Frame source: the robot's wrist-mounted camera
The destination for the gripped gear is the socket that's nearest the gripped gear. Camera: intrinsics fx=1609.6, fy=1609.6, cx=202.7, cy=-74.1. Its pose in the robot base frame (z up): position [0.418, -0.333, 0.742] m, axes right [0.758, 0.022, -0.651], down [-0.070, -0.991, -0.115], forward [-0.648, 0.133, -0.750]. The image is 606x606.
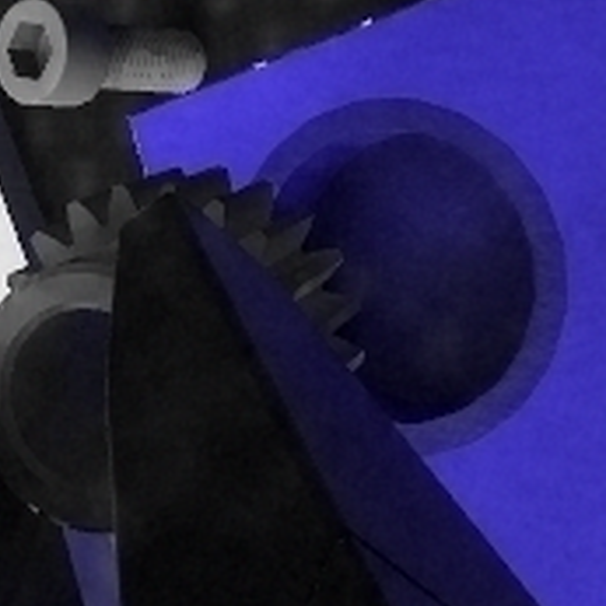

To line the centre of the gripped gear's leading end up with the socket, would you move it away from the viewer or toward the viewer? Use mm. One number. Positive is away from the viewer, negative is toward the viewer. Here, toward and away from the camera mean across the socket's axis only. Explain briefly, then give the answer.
Leading end at [206, 326], socket at [390, 274]
Gap along the axis ≈ 32.0 mm
Pushed straight in, it lands at [353, 292]
Its miss has a component of 40.8 px away from the viewer
Scale that way ≈ 10.85 px/mm
Offset = 40.8 / 10.85 = 3.8 mm
So: -3.8
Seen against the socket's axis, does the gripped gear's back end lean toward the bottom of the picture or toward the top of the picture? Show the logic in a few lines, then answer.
Leading end at [206, 326]
20 mm back along its center line: [90, 397]
If it were straight, that would be at [69, 358]
The difference has a component of 42.1 px toward the bottom of the picture
At about 17.66 px/mm, that's 42.1 / 17.66 = 2.4 mm
Its back end leans asin(2.4 / 20) = 7° that way, so its leading end points toward the top of the picture
So: Down
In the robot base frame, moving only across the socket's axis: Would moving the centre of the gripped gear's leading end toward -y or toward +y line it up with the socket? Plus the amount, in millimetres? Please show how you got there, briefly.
Move toward the bottom of the picture ≈ -0.8 mm, along [0.25, -0.97, -0.08]
Move away from the viewer ≈ -3.8 mm, along [-0.92, -0.26, 0.28]
y: -0.8 × -0.97 + -3.8 × -0.26 = 1.8 mm
So: +y, 1.8 mm
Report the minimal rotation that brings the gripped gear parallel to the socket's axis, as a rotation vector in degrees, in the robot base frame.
[-6, -4, 2]
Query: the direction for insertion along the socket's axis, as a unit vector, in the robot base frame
[-0.29, 0.00, -0.96]
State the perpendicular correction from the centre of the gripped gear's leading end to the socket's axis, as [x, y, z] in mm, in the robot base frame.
[3.3, 1.7, -1.0]
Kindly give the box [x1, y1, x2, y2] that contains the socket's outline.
[256, 129, 534, 423]
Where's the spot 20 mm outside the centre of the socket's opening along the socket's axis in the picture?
[312, 291]
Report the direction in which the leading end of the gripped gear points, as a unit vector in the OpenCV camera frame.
[0.34, 0.03, 0.94]
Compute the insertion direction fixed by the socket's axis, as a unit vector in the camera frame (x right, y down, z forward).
[0.40, 0.13, 0.91]
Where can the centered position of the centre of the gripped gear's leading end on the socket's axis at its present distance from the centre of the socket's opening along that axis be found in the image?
[252, 304]
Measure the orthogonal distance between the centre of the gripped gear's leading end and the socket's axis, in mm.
3.8 mm
